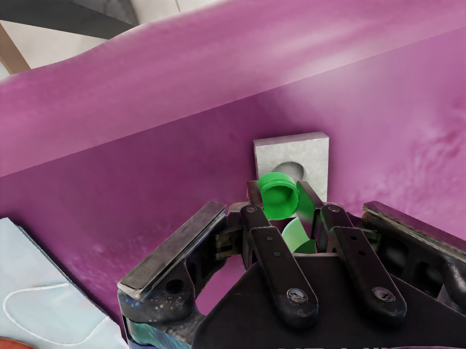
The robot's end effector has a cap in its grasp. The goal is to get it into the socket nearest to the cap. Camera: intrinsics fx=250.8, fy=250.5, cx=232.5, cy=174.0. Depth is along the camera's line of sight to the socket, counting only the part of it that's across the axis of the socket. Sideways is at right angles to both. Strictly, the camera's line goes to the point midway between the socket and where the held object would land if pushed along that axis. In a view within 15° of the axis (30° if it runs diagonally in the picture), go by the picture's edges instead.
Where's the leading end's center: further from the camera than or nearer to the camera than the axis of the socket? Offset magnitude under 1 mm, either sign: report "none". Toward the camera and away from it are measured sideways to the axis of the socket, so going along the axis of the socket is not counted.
Nearer
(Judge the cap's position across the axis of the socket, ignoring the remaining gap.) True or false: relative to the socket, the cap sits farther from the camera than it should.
False
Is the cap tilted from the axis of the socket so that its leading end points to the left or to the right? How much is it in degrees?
Right, 3°
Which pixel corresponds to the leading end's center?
[274, 188]
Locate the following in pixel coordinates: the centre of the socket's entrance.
[288, 179]
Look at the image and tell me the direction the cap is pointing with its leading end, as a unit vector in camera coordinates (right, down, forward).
[-0.01, -0.49, 0.87]
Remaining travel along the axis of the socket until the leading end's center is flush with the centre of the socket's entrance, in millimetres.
18.2 mm
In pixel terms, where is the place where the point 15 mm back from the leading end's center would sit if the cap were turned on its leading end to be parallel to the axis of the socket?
[278, 199]
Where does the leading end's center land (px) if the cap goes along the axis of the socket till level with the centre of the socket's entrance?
[270, 177]
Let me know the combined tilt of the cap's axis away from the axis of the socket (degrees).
5°
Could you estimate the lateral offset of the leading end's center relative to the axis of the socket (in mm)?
14.1 mm
